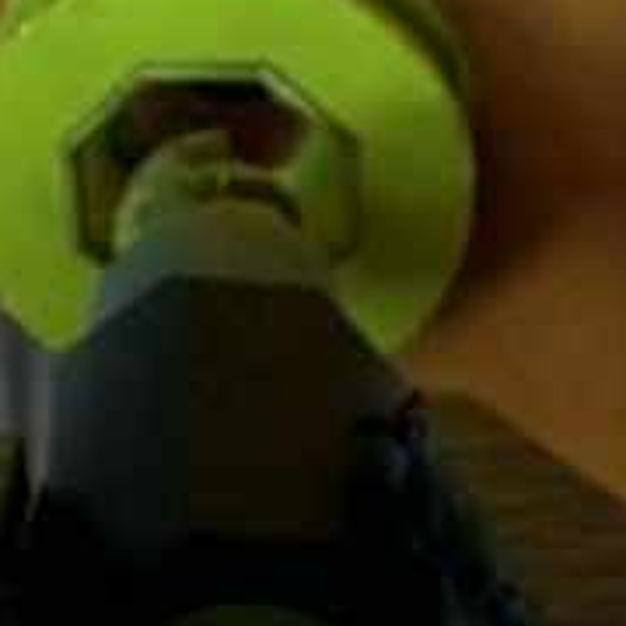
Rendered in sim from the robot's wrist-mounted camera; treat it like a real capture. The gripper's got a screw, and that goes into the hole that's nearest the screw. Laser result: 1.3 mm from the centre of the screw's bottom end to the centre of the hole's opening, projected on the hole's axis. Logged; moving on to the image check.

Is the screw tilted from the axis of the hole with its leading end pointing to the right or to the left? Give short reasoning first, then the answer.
Leading end at [208, 207]
30 mm back along its center line: [225, 454]
If it were straight, that would be at [166, 473]
The difference has a component of 56.1 px to the right
At about 17.67 px/mm, that's 56.1 / 17.67 = 3.2 mm
Its back end leans asin(3.2 / 30) = 6° that way, so its leading end points to the left
=> left
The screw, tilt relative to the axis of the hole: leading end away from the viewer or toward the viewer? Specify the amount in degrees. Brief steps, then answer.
If it were straight, the screw would be seen about 31° from end-on
It's seen about 28° from end-on
Its back end leans 31 - 28 = 3° toward the viewer, so its leading end points away from the viewer
=> away, 3°
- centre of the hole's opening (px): [212, 197]
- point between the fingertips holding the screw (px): [229, 517]
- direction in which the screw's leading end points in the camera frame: [0.01, -0.46, 0.89]
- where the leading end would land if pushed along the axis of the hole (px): [209, 197]
